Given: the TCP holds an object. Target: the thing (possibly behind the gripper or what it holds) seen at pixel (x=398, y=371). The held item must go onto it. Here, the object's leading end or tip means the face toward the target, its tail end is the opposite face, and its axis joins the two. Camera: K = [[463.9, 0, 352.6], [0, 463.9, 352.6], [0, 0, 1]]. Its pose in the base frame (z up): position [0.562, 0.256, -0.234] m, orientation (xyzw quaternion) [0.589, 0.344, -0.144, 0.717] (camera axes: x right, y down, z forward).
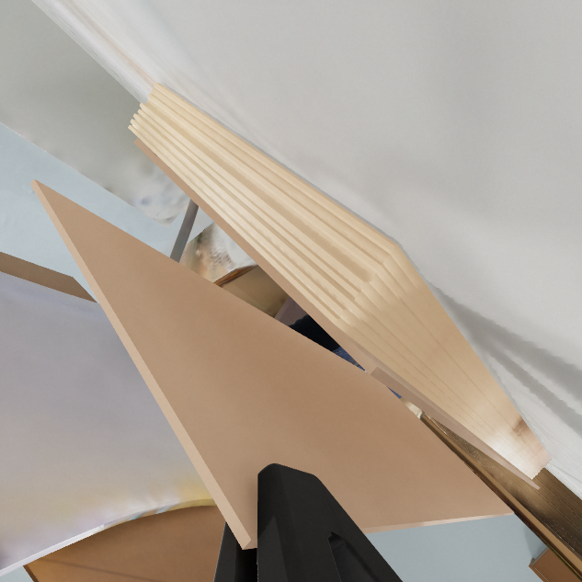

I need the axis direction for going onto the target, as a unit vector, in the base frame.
[0.00, 0.00, -1.00]
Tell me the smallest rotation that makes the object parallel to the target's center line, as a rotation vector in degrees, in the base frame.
[-1, -1, 0]
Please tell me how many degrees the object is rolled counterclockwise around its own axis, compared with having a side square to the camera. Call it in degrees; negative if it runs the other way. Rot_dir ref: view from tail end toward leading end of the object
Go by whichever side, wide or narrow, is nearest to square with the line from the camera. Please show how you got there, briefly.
Across its leading end, its midline runs from [283, 323] to [466, 517]
Square to the camera, that would run from [255, 311] to [470, 504]
So it's rolled about 26° counterclockwise
Final answer: +26
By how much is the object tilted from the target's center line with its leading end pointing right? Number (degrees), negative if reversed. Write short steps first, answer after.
Leading end at [360, 405]
10 mm back along its center line: [346, 420]
If it were straight, that would be at [345, 420]
The difference has a component of 0.2 px right
At about 2.14 px/mm, that's 0.2 / 2.14 = 0.1 mm
Its tail end leans asin(0.1 / 10) = 1° that way, so its leading end points left
Final answer: -1
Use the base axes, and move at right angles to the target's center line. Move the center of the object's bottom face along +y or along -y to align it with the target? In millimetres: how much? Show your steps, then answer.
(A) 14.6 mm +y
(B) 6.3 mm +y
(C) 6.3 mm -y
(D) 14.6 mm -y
Move right ≈ 2.8 mm, along [0.91, 0.41, 0.00]
Move to the far side ≈ 17.3 mm, along [0.41, -0.91, 0.00]
y: 2.8 × 0.41 + 17.3 × -0.91 = -14.6 mm
Final answer: D
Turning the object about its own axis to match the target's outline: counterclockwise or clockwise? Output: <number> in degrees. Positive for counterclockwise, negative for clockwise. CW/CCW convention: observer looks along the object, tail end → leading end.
+2
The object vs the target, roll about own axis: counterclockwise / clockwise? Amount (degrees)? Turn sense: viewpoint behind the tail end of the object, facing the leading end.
clockwise, 2°
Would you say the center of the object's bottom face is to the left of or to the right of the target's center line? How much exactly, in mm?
left, 2.8 mm
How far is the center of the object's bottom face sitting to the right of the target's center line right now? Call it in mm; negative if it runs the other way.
-2.8
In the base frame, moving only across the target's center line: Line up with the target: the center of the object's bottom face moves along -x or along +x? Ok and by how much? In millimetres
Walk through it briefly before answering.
Move right ≈ 2.8 mm, along [0.91, 0.41, 0.00]
Move to the far side ≈ 17.3 mm, along [0.41, -0.91, 0.00]
x: 2.8 × 0.91 + 17.3 × 0.41 = 9.6 mm
Final answer: +x, 9.6 mm
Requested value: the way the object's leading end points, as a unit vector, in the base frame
[-0.02, 0.02, -1.00]
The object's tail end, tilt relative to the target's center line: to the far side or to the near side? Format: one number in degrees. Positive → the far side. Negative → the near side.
+1
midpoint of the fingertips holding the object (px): [274, 480]
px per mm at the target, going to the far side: 0.1
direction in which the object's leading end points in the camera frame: [0.65, -0.75, -0.09]
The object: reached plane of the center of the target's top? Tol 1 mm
no
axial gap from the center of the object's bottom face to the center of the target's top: 23.4 mm
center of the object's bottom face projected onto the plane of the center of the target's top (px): [393, 368]
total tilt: 2°
